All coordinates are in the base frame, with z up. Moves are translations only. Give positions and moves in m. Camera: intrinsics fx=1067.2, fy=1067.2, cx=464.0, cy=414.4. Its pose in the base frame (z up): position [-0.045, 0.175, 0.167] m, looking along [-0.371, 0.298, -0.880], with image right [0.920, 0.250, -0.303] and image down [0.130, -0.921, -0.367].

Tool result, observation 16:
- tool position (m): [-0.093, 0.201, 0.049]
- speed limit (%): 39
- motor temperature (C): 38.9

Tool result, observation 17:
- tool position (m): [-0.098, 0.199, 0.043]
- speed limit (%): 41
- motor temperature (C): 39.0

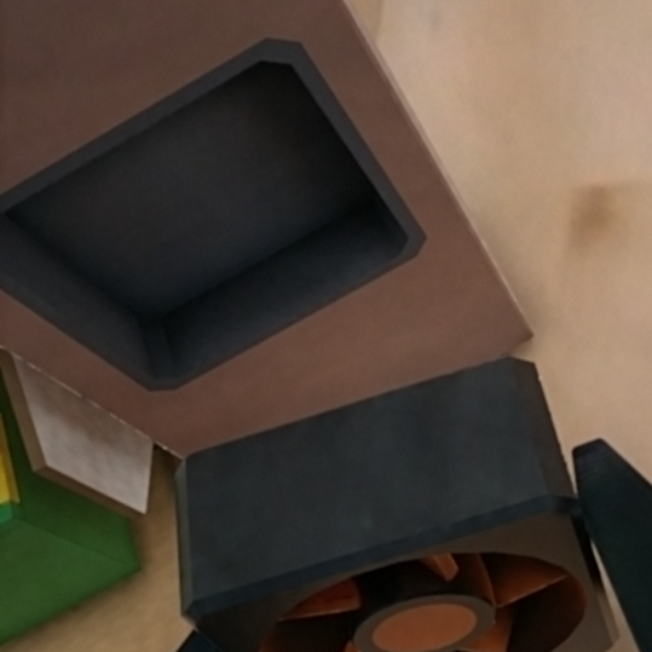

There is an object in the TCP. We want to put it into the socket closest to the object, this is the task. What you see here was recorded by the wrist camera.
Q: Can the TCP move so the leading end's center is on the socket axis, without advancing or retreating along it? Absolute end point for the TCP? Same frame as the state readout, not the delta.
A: [-0.104, 0.194, 0.056]

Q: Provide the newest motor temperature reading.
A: 39.0 C

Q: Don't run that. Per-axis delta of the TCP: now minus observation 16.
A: [-0.005, -0.002, -0.006]

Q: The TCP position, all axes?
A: [-0.098, 0.199, 0.043]

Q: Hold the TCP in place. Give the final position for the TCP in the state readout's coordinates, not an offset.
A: [-0.098, 0.199, 0.043]
